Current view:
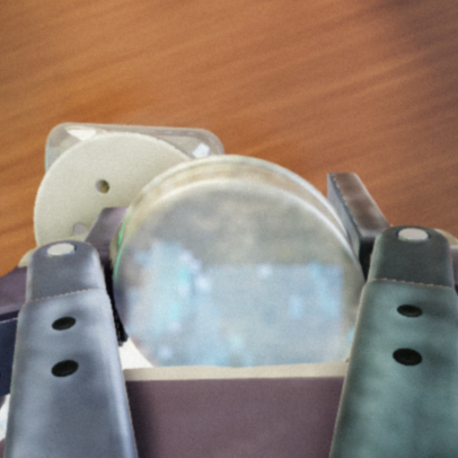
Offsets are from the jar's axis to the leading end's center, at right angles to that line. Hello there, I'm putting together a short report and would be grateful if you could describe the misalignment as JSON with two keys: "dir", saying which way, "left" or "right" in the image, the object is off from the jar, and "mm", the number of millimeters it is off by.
{"dir": "right", "mm": 21.4}
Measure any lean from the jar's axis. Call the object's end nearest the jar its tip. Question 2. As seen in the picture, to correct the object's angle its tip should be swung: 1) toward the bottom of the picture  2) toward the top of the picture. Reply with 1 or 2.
1
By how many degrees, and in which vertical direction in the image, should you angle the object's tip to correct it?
13.0° down
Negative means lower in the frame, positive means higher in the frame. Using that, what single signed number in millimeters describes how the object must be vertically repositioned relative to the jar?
+5.1 mm
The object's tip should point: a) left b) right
a
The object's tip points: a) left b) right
b
